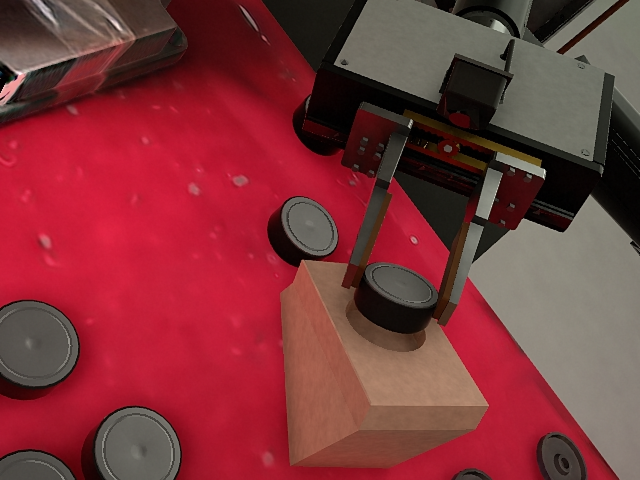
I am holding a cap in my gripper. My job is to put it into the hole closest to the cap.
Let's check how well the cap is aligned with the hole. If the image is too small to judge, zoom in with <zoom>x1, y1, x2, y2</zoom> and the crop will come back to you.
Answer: <zoom>320, 260, 450, 390</zoom>
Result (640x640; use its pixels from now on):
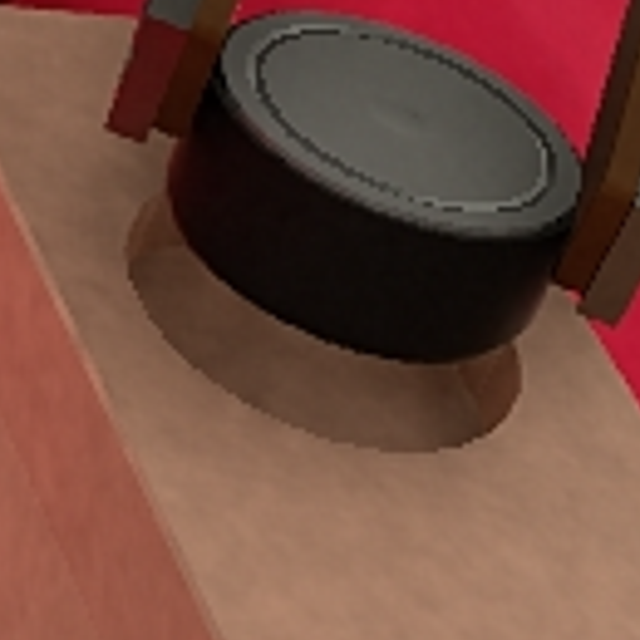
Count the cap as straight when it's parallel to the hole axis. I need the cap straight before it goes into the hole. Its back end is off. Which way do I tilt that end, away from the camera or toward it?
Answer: Toward the camera.
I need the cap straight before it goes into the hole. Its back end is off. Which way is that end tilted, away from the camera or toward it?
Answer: Away from the camera.
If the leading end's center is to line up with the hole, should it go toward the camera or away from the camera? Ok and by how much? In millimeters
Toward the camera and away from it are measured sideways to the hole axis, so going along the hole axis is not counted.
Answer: Toward, 0.3 mm
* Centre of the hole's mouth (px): (324, 308)
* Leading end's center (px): (345, 248)
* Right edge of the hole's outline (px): (517, 400)
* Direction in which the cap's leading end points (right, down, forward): [-0.31, 0.85, 0.43]
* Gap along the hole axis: 6.4 mm
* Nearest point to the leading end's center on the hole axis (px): (350, 252)
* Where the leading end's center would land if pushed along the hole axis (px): (319, 304)
